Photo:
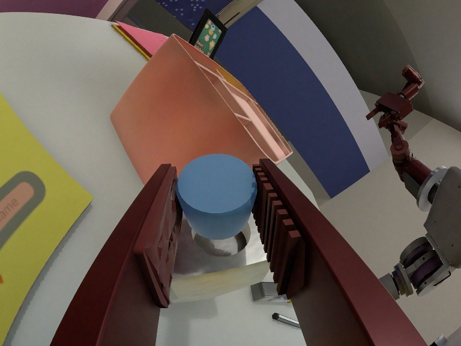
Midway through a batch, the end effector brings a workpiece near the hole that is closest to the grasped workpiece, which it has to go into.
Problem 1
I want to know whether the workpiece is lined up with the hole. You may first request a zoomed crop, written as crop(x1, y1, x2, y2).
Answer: crop(140, 150, 290, 300)
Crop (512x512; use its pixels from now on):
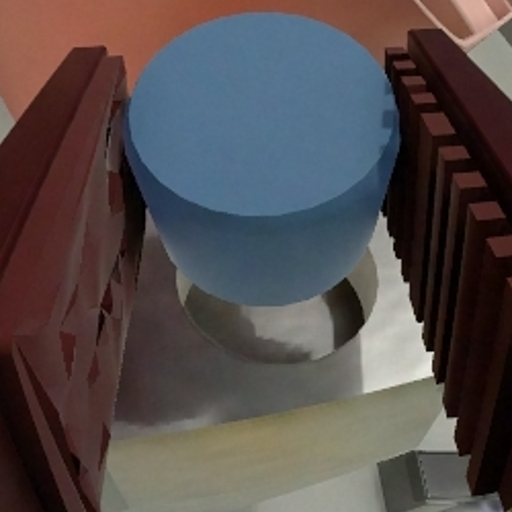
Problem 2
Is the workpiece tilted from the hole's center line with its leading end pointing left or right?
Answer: right
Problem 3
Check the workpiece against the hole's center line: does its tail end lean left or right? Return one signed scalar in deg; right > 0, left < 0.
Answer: -3
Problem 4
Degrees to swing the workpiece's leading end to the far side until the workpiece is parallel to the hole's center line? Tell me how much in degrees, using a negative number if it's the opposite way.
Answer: -7
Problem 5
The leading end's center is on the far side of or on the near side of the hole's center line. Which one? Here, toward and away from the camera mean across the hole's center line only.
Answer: near side
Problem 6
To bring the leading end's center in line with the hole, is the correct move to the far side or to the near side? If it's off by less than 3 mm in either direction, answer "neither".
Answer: neither
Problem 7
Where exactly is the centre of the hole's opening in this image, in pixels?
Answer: [277, 273]
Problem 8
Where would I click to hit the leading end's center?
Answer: [266, 215]
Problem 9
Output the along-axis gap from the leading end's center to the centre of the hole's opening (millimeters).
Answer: 15 mm
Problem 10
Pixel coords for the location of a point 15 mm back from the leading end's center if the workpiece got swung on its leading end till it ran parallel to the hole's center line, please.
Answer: [272, 127]
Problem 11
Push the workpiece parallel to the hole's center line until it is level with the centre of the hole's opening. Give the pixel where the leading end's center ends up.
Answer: [262, 281]
